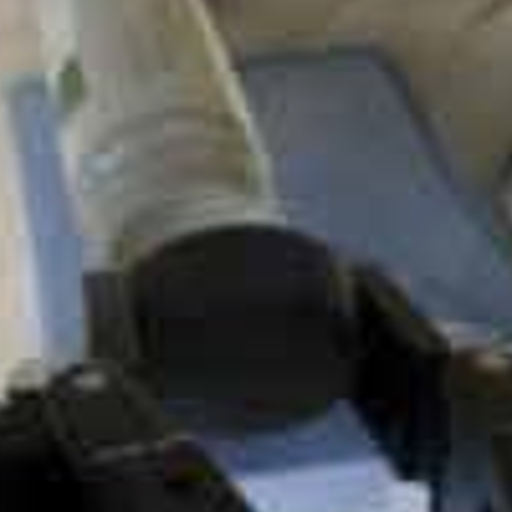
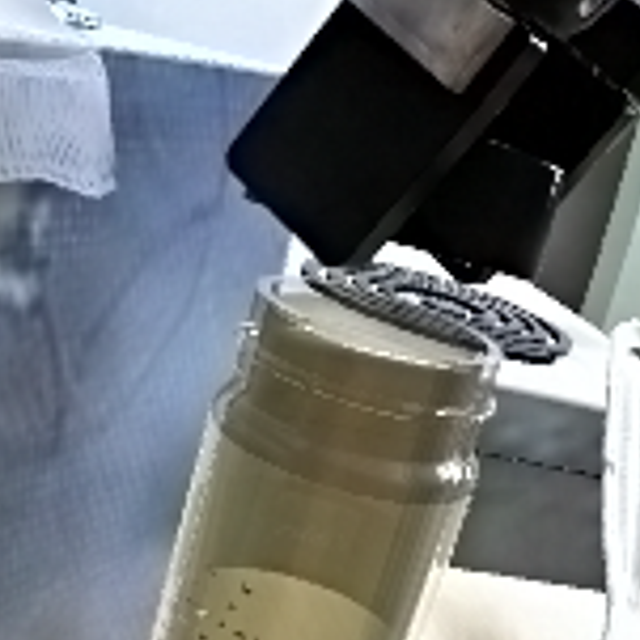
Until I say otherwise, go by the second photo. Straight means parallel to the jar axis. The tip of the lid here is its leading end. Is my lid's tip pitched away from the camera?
No.

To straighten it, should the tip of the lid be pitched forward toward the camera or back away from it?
The tip should be pitched back away from the camera.

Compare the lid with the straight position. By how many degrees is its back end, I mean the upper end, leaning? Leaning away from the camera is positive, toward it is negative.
+7°

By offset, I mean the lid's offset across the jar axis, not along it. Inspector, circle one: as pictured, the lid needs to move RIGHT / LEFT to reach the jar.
Right

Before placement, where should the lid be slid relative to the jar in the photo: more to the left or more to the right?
It should be slid more to the right.

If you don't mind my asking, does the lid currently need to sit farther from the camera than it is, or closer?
farther

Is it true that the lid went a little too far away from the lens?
No

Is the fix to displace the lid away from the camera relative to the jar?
Yes
